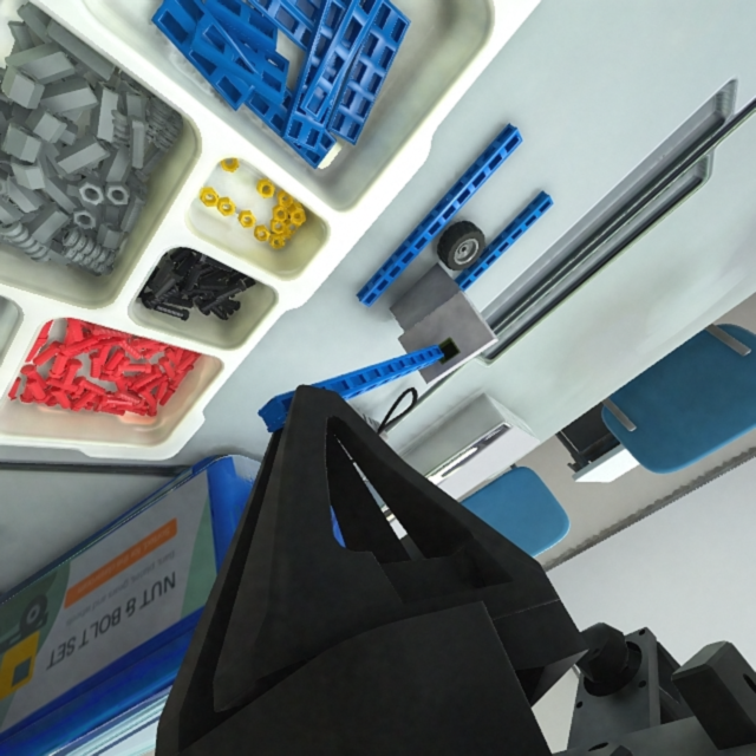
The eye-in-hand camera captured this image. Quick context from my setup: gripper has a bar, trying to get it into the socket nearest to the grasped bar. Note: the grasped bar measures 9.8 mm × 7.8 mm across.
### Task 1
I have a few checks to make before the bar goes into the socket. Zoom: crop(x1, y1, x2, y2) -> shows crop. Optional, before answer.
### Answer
crop(380, 310, 500, 430)
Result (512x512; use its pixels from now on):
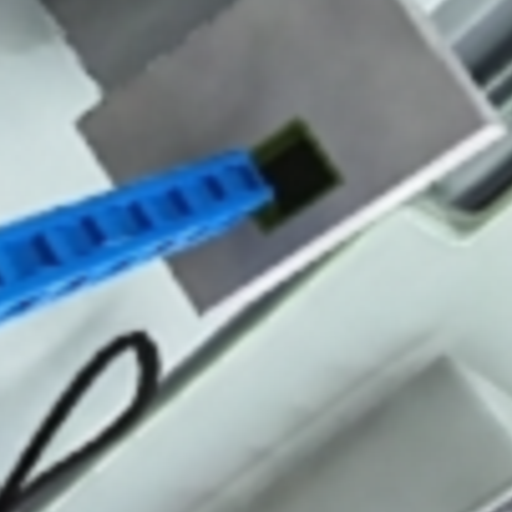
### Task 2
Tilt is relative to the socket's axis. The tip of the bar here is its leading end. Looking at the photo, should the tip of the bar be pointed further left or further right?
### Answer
It should be pointed further left.
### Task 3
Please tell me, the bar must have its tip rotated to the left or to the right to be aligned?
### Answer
To the left.
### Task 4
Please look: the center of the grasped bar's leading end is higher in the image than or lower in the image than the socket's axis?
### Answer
lower
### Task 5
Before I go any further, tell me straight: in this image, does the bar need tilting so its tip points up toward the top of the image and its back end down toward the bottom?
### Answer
No
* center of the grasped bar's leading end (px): x=231, y=190
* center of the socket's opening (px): x=282, y=176
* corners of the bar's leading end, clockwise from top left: x=188, y=186, x=243, y=146, x=275, y=194, x=220, y=232
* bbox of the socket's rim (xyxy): [228, 123, 337, 228]
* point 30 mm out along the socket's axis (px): x=225, y=177
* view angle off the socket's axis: 13°
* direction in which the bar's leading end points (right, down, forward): [0.50, -0.19, 0.84]
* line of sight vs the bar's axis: 23°
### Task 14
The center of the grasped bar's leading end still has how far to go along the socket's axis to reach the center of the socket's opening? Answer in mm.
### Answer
Hard to tell when looking along the axis: probably 1 to 24 mm. A side view would help.
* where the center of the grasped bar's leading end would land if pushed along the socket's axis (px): x=240, y=189
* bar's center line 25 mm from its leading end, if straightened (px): x=178, y=192
